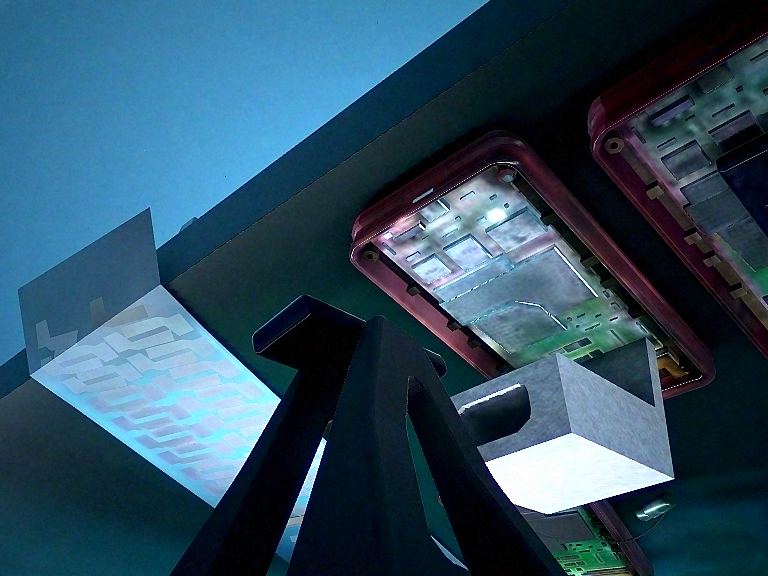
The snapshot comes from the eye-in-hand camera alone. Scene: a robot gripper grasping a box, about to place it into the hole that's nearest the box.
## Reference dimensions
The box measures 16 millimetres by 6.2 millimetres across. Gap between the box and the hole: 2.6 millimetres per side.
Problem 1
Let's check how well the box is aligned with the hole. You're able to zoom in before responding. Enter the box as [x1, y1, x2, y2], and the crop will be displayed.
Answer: [240, 156, 660, 576]
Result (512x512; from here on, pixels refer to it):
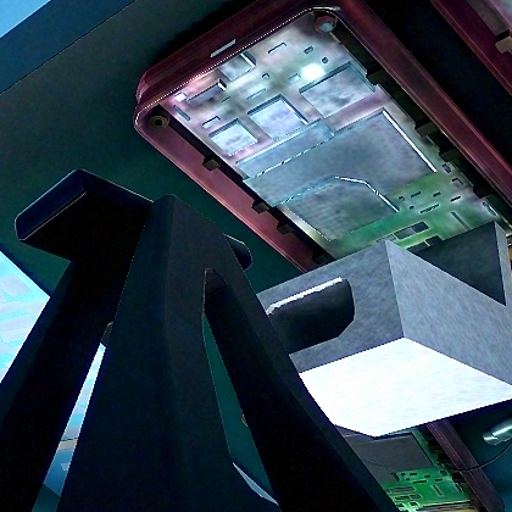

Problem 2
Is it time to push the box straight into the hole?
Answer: Not yet. Swing the box's tail end 5 degrees away from the camera, pivoting on its leading end. Roll it 12 degrees clockwise, as seen from its tail end. Move the box 9.0 mm towards the camera. Then guide it straight in.

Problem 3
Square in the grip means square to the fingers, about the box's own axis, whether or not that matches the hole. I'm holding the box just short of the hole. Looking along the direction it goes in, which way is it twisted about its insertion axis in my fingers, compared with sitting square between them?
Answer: Counterclockwise
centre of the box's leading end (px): (221, 275)
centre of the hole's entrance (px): (308, 318)
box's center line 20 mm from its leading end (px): (153, 247)
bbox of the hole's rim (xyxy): [264, 278, 354, 354]
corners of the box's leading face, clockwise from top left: (187, 284), (249, 241), (258, 265), (194, 308)
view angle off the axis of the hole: 39 degrees
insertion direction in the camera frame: [0.69, 0.36, 0.63]
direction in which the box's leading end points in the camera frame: [0.63, 0.33, 0.70]

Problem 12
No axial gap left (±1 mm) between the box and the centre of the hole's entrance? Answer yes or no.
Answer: no
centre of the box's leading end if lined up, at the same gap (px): (251, 294)
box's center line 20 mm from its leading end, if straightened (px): (147, 243)
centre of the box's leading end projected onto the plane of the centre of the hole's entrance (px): (278, 299)
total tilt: 5 degrees
